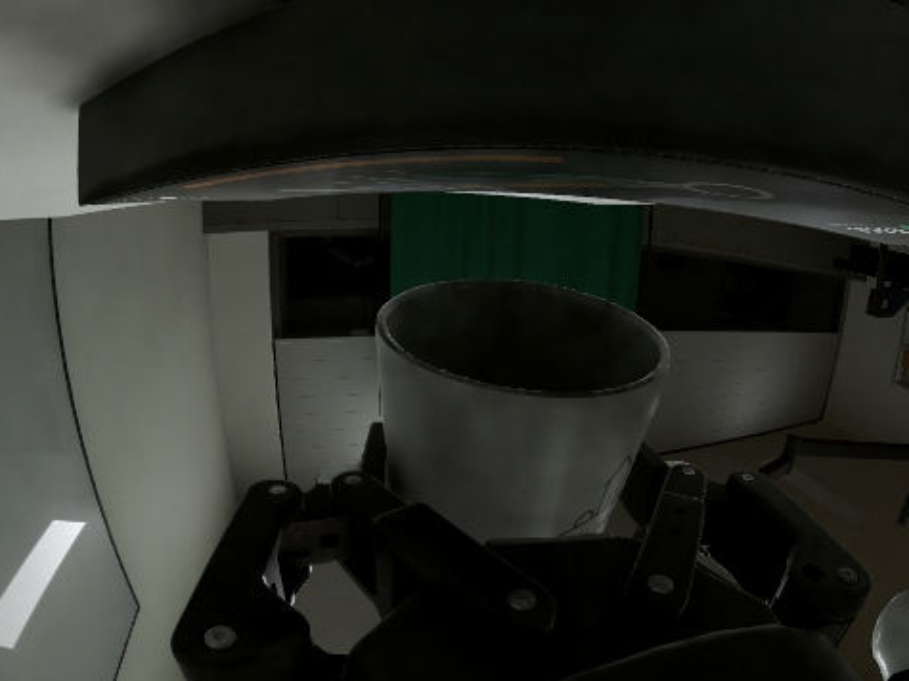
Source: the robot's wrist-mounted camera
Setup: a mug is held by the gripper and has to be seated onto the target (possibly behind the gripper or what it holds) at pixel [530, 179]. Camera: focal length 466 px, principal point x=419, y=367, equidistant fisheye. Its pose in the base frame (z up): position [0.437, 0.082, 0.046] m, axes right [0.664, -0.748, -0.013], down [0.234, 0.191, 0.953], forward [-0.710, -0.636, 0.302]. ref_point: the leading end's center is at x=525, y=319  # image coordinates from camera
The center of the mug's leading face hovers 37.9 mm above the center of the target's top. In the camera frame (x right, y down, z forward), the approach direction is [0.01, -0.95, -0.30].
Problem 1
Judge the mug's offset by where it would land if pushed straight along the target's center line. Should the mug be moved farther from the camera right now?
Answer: No

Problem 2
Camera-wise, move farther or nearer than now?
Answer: Nearer

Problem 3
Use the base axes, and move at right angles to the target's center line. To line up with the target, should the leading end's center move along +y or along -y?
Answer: +y

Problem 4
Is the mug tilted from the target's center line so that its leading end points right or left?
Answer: Right

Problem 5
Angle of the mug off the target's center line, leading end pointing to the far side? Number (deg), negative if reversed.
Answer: -9

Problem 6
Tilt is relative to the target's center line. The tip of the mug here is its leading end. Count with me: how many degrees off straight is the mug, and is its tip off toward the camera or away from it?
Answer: 9 degrees, toward the camera.

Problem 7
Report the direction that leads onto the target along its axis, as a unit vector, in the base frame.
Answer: [0.00, 0.00, -1.00]

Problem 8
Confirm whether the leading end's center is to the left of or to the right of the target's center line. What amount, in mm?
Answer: 0 mm

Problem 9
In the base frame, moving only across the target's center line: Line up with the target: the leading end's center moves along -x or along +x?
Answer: +x

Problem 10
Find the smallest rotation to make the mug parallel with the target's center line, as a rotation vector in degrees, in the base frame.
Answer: [-6, 8, 0]

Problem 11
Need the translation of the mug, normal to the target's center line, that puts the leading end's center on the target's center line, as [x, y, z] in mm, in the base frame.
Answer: [8.2, 12.5, 0.0]
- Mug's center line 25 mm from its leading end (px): x=515, y=395
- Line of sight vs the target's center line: 84 degrees
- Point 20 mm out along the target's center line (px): x=527, y=260
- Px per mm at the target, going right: 4.1
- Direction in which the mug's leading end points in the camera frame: [0.02, -0.89, -0.46]
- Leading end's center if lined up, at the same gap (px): x=523, y=331
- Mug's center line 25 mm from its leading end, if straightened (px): x=519, y=401
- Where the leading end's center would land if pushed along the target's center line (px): x=532, y=185
